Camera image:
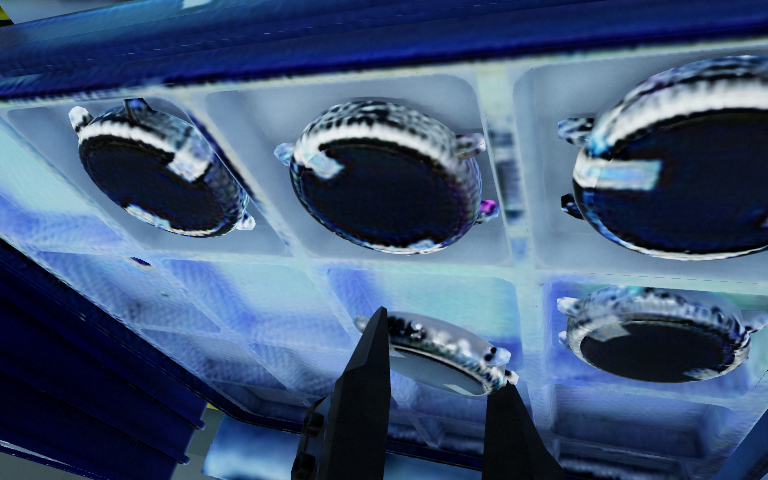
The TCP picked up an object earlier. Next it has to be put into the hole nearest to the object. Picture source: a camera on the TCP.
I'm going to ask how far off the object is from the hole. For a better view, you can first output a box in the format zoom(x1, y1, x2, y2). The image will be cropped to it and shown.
zoom(220, 30, 670, 480)
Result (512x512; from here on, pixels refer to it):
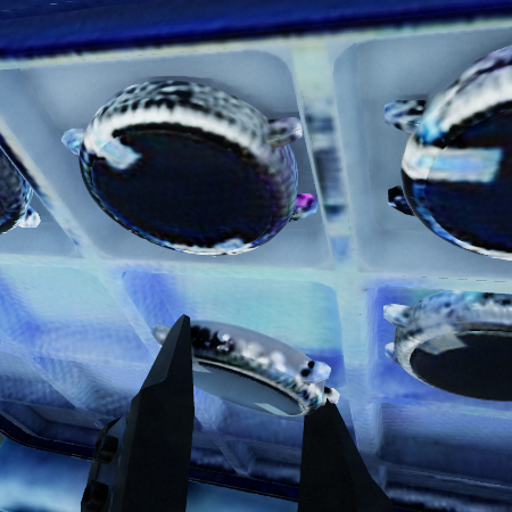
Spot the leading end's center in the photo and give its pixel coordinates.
(249, 348)
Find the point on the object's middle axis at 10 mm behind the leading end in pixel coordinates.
(238, 381)
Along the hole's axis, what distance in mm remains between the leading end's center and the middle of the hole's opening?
3.7 mm
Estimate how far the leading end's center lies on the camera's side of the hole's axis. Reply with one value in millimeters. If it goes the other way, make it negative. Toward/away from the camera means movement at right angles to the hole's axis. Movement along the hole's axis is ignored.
0.9
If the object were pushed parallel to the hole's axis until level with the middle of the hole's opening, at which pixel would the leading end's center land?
(251, 336)
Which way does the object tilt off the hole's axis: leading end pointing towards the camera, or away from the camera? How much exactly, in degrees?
towards, 8 degrees
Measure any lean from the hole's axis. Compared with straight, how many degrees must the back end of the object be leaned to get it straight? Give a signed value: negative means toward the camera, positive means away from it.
-8°
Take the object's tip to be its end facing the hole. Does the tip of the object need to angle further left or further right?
Further left
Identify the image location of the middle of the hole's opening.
(239, 335)
